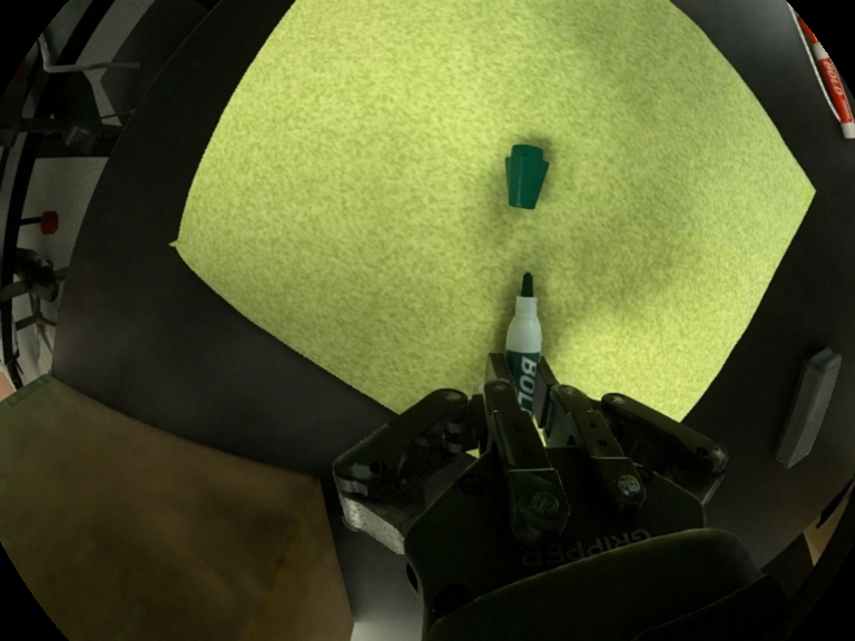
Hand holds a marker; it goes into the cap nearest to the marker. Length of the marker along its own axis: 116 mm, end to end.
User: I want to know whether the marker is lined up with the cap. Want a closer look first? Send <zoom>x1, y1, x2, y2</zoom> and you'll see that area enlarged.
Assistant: <zoom>460, 180, 650, 370</zoom>
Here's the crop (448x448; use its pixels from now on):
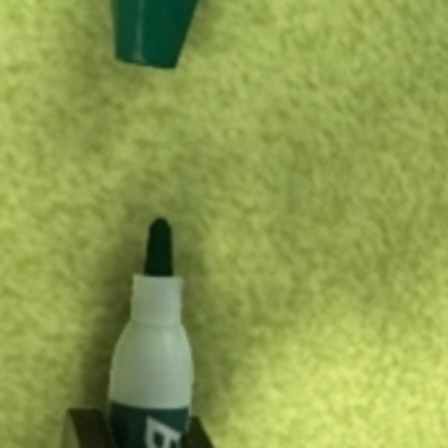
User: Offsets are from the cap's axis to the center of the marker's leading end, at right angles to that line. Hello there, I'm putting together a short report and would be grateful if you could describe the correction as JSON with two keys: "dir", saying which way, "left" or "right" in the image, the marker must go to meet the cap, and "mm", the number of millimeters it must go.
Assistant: {"dir": "left", "mm": 8}
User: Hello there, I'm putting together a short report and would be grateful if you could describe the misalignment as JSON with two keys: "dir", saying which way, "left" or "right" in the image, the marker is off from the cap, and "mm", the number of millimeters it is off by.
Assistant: {"dir": "right", "mm": 8}
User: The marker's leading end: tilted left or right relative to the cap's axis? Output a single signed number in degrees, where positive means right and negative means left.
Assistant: -7
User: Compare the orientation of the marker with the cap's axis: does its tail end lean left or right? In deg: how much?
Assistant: 7° right
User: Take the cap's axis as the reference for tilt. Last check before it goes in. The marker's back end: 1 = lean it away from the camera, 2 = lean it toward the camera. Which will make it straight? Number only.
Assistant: 1
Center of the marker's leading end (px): [160, 217]
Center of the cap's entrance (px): [145, 64]
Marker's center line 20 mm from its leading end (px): [155, 315]
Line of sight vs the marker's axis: 87°
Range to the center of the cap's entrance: 15.7 cm
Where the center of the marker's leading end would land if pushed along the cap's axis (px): [182, 71]
